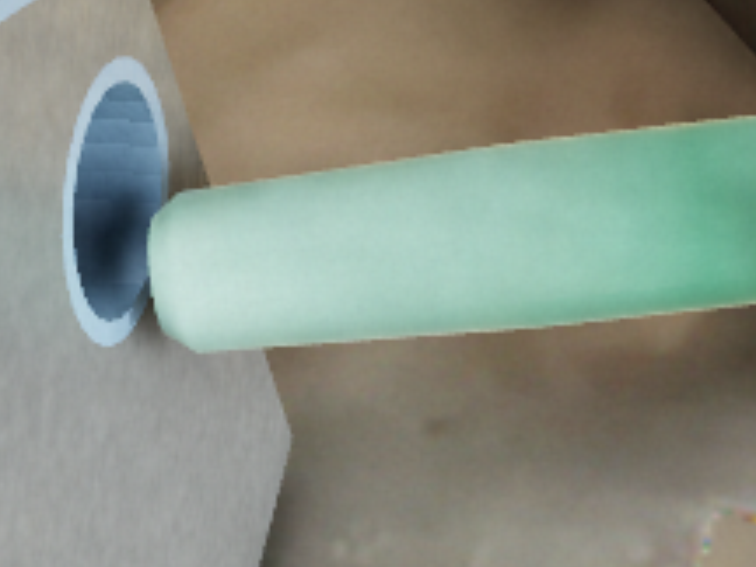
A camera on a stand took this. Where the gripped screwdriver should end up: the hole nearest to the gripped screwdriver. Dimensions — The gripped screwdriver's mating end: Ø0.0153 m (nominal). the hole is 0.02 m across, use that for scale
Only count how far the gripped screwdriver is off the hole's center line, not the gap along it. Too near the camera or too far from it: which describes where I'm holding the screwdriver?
Too far from it.
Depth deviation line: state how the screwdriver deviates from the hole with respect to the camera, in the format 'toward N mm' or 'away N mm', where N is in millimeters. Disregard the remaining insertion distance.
away 6 mm
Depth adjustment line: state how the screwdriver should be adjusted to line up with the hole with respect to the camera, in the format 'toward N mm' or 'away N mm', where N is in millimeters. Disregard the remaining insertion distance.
toward 6 mm
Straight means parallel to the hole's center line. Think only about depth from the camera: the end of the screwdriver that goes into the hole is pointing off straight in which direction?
Toward the camera
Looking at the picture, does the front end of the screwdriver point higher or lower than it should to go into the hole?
lower
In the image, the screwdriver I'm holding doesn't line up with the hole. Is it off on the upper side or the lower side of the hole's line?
lower
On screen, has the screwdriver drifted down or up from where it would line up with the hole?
Down
